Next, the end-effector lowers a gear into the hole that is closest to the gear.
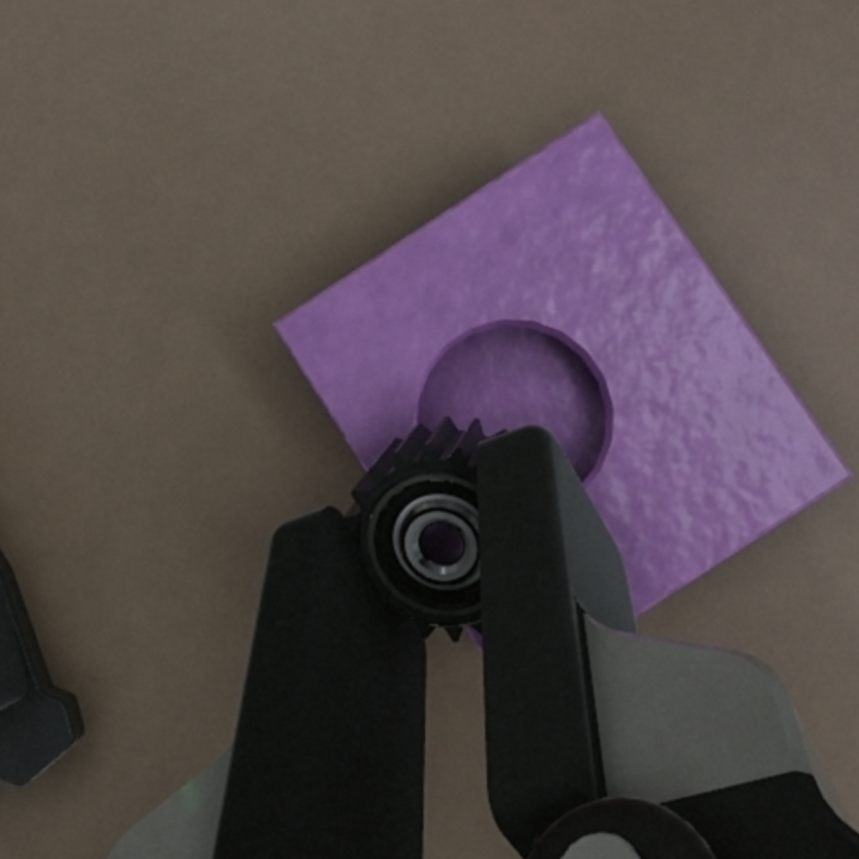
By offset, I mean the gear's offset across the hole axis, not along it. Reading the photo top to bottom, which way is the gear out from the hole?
Toward the bottom
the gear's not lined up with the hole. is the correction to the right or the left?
to the right
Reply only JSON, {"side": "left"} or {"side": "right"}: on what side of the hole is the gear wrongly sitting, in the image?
{"side": "left"}
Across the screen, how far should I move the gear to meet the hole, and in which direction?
5.6 mm to the right
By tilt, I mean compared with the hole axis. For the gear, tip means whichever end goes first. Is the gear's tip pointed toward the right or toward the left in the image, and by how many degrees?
Toward the right, 10°
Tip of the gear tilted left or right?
Right
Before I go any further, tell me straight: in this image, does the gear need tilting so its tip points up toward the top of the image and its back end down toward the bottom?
No
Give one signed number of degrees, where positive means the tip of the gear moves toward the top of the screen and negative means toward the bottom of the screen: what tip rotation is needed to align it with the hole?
-17
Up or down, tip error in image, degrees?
Up 17°
